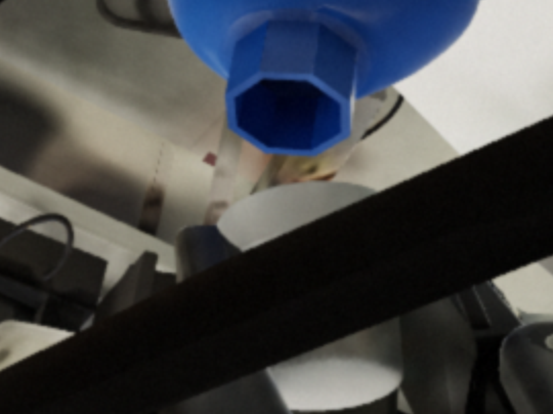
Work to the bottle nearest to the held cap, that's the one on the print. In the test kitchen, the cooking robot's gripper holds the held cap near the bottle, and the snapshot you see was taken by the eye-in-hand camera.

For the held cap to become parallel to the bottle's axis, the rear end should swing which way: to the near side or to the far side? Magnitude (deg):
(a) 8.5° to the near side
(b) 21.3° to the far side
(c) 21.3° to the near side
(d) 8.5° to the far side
a
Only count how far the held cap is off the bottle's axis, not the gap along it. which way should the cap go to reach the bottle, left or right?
left
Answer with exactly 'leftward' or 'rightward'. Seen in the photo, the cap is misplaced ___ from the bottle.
rightward
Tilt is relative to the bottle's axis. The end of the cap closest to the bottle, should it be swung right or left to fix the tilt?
It should be swung right.
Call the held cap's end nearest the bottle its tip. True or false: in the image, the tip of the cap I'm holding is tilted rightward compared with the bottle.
False
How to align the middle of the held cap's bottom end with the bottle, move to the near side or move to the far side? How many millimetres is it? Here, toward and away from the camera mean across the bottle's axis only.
far side, 5 mm
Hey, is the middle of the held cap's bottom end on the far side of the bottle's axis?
no
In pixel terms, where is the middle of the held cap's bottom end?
[307, 223]
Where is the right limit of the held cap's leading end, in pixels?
[401, 218]
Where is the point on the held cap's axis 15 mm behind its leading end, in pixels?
[320, 325]
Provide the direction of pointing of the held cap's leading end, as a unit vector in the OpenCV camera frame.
[-0.01, -0.86, 0.52]
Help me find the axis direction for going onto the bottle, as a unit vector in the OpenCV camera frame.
[0.24, -0.76, 0.60]
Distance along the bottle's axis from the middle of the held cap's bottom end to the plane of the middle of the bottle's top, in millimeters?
23 mm
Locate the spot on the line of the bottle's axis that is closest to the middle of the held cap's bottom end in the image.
[268, 236]
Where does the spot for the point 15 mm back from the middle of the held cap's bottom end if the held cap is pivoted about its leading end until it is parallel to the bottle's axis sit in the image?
[294, 315]
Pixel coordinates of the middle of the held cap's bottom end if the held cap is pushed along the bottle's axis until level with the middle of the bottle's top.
[324, 100]
